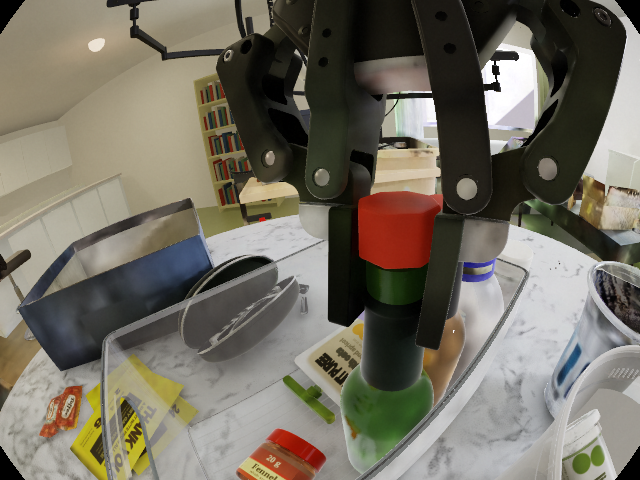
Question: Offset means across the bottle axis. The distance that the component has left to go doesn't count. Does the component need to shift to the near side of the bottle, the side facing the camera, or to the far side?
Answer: far
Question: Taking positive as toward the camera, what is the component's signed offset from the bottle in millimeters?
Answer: +1.7 mm
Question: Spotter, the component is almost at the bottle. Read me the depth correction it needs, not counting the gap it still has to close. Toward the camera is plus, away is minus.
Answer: -1.7 mm
